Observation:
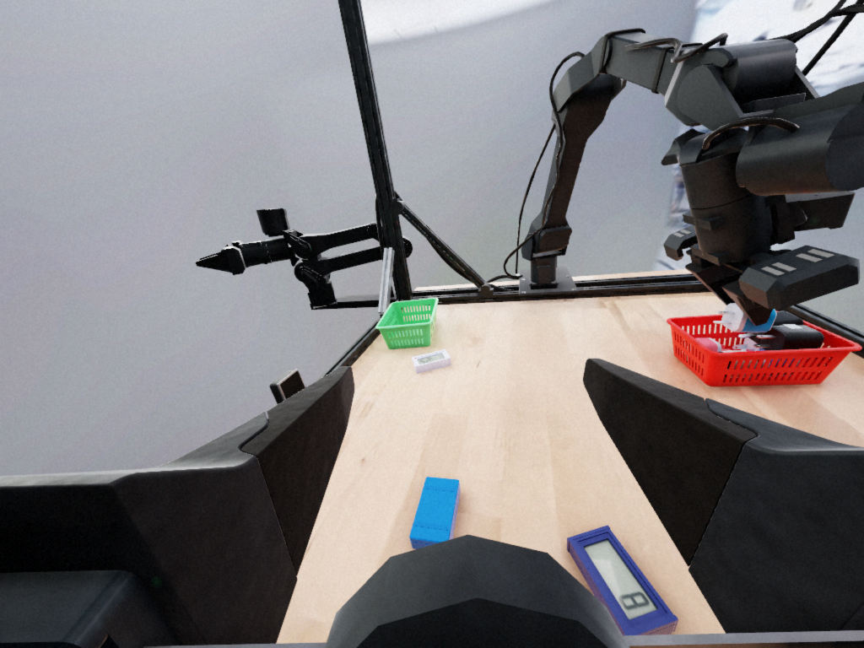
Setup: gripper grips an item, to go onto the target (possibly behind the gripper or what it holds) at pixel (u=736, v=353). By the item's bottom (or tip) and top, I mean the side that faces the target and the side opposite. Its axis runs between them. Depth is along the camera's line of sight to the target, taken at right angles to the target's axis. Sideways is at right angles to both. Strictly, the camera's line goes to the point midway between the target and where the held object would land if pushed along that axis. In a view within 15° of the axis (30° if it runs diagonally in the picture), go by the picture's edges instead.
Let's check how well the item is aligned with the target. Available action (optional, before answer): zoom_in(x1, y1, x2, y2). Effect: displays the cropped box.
zoom_in(690, 300, 790, 400)
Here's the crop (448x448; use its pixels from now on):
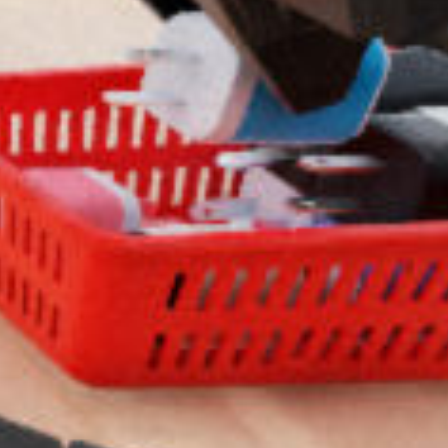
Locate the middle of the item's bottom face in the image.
(239, 130)
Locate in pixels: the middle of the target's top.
(209, 240)
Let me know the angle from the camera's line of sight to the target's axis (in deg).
64°
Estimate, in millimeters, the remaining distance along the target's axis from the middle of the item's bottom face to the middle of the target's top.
33.4 mm
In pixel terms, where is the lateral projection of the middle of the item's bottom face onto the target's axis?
(239, 131)
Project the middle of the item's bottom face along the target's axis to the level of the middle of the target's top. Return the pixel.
(210, 239)
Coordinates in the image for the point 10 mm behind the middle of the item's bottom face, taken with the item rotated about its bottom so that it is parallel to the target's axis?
(248, 96)
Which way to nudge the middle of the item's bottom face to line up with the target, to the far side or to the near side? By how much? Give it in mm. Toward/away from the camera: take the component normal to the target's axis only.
Can't tell exactly from this view: probably between 4.0 mm to the near side and 7.0 mm to the far side. A closer look or another angle would help.
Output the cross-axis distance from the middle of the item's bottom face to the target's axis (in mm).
0.5 mm
